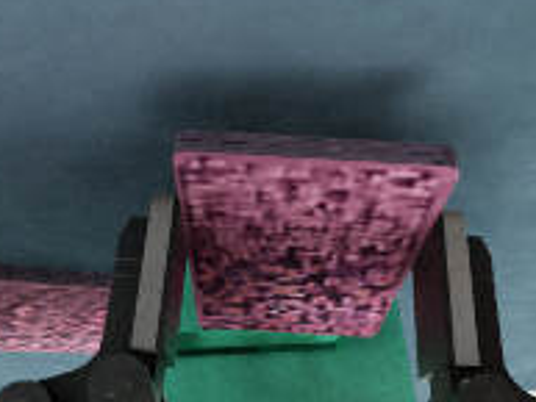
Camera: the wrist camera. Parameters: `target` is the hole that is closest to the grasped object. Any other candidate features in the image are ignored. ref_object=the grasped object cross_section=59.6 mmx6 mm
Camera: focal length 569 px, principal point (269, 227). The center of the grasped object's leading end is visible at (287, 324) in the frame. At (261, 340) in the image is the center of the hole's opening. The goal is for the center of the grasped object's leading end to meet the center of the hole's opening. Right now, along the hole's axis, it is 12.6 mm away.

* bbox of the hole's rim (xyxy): [171, 324, 349, 357]
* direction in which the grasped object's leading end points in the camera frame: [-0.04, 0.55, 0.84]
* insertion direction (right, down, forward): [-0.09, 0.47, 0.88]
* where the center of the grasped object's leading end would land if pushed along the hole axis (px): (283, 335)
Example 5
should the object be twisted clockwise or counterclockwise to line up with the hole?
counterclockwise
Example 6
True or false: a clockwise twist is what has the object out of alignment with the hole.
True
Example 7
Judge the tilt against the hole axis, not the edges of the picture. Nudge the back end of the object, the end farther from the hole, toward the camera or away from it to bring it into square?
Toward the camera
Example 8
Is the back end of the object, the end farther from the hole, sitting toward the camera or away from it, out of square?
Away from it
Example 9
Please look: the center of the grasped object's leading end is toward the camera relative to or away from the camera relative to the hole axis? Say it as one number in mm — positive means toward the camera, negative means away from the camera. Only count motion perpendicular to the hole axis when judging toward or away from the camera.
-4
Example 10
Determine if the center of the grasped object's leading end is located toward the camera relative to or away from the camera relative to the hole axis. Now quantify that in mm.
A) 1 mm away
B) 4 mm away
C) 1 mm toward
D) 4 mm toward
B
